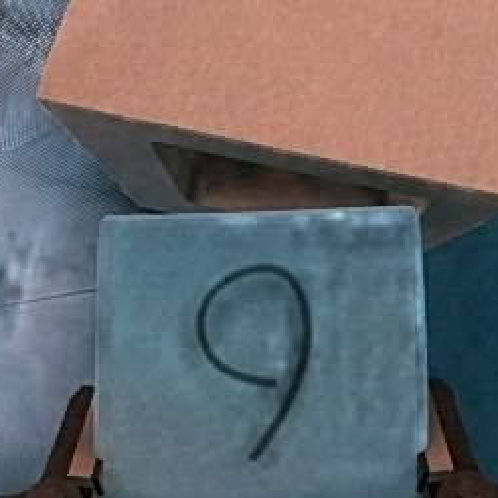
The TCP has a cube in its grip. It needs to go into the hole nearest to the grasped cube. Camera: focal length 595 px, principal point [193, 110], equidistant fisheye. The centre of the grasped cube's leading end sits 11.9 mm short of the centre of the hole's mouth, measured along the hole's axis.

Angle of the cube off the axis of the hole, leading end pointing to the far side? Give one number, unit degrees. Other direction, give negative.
-4
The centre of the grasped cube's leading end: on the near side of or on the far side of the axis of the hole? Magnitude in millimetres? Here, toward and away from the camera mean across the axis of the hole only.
Unclear from this view: probably between 26.0 mm to the near side and 14.0 mm to the near side. A closer look or another angle would help.
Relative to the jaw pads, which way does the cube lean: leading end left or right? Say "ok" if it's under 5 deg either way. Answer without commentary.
ok
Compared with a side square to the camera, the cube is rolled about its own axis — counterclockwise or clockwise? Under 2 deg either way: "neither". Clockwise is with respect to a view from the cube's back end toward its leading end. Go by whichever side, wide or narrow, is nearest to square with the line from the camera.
neither
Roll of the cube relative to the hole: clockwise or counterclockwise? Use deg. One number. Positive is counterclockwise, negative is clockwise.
0
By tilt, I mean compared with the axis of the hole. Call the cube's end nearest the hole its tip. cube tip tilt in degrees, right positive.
-15
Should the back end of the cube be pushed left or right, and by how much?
Left, 15°
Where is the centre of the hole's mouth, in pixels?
[287, 201]
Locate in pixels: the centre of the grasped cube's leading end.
[259, 226]
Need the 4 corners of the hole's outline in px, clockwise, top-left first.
[148, 139], [439, 200], [379, 242], [184, 200]
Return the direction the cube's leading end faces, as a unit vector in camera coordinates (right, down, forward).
[-0.01, -0.96, 0.29]
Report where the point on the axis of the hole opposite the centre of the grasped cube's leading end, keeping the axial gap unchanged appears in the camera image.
[278, 240]
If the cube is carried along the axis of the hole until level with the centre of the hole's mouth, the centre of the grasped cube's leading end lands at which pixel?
[269, 184]
